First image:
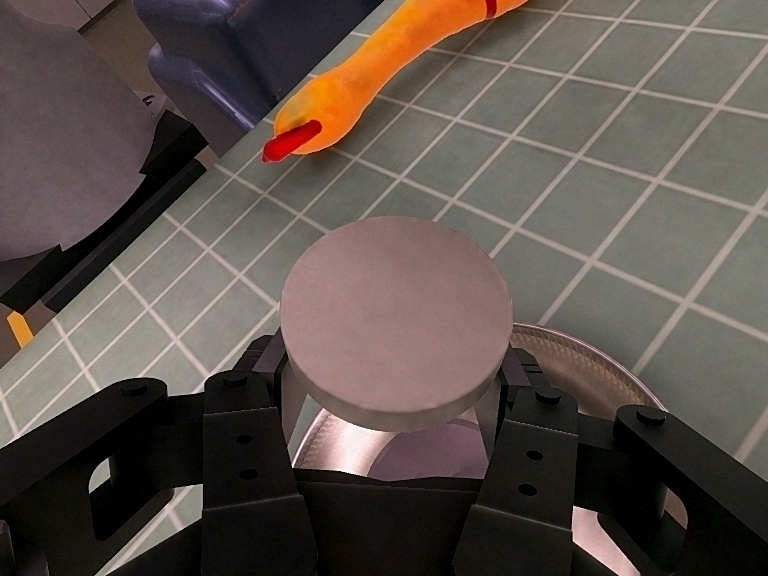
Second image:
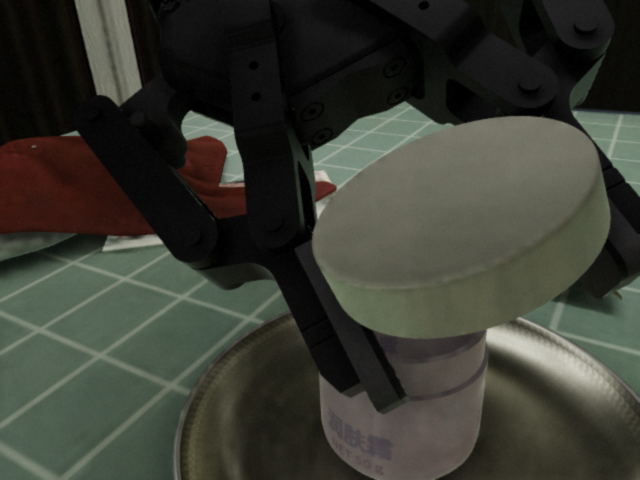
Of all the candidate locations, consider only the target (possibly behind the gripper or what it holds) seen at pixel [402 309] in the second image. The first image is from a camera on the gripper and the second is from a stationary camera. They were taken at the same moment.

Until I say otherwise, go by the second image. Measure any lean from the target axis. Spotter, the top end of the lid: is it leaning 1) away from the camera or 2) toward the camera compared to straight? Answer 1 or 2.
2
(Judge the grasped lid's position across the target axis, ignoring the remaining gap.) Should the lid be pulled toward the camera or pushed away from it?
pushed
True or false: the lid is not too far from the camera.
True
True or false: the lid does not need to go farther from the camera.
False
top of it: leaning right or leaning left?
left
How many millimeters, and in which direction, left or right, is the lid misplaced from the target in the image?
12 mm, right
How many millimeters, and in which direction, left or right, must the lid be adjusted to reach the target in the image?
12 mm, left
